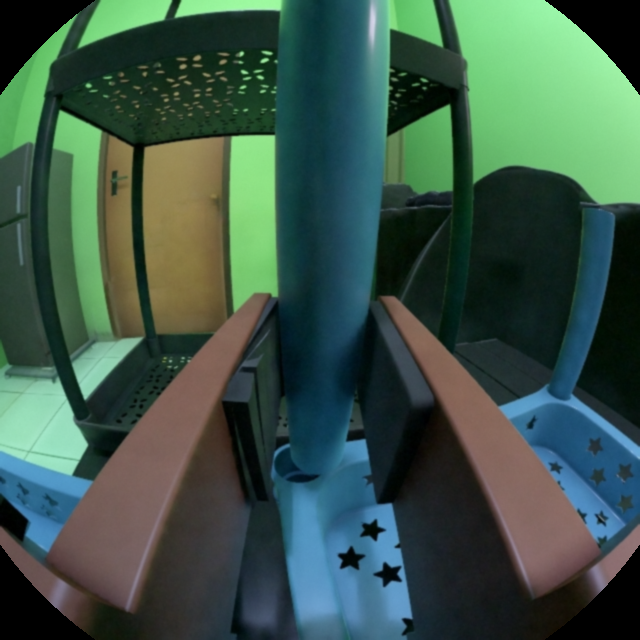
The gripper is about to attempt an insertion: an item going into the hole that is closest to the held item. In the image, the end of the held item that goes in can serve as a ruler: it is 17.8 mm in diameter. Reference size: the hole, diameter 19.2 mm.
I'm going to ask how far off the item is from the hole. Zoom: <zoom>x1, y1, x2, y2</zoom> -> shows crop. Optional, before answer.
<zoom>140, 240, 430, 530</zoom>
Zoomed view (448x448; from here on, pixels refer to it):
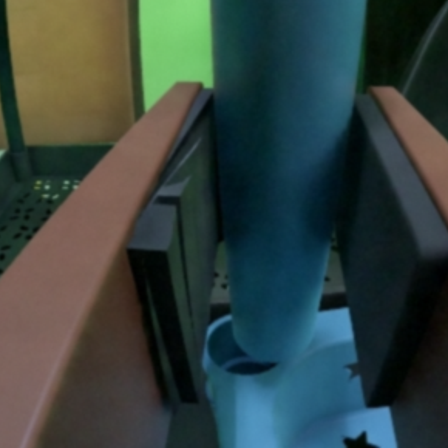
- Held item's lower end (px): (273, 331)
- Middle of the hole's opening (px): (246, 343)
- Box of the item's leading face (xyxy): [233, 301, 312, 364]
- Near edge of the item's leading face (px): (274, 365)
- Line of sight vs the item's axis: 34°
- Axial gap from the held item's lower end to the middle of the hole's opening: 11 mm
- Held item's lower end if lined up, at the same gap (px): (245, 314)
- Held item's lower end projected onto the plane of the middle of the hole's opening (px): (272, 359)
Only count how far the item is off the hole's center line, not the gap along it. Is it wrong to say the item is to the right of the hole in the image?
No
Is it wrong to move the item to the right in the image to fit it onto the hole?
Yes
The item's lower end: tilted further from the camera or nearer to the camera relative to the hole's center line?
Further
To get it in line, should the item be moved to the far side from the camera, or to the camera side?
To the far side from the camera, 5 mm.
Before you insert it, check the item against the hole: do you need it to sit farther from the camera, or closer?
Farther
